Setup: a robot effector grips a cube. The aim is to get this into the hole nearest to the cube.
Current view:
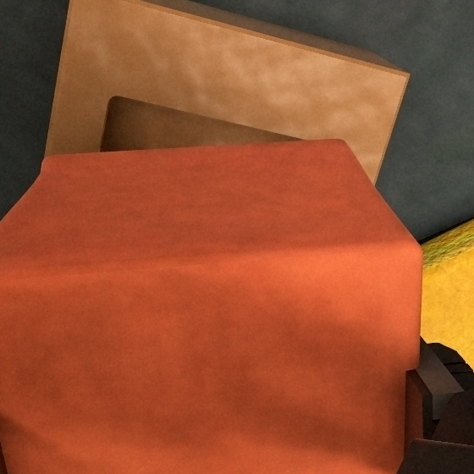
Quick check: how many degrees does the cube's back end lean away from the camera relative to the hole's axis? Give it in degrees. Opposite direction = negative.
-1

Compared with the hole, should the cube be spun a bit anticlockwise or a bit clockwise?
clockwise

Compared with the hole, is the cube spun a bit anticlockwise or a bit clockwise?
anticlockwise

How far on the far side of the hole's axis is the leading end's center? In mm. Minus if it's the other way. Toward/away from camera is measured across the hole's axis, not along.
-9.5

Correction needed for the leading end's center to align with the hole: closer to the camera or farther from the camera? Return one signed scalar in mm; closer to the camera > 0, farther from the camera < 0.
-9.5

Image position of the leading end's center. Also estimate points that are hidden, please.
[209, 280]

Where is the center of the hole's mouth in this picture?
[202, 229]

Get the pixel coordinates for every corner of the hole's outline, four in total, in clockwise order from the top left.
[107, 93], [339, 147], [281, 343], [67, 310]

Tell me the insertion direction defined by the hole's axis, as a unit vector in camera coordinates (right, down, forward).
[-0.19, -0.38, 0.91]

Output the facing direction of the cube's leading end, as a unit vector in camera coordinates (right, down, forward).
[-0.13, -0.37, 0.92]

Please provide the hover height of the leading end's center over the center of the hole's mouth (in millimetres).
59.5

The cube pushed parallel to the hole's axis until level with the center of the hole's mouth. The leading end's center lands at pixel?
[198, 202]

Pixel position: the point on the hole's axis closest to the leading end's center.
[214, 313]

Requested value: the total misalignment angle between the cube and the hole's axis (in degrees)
3
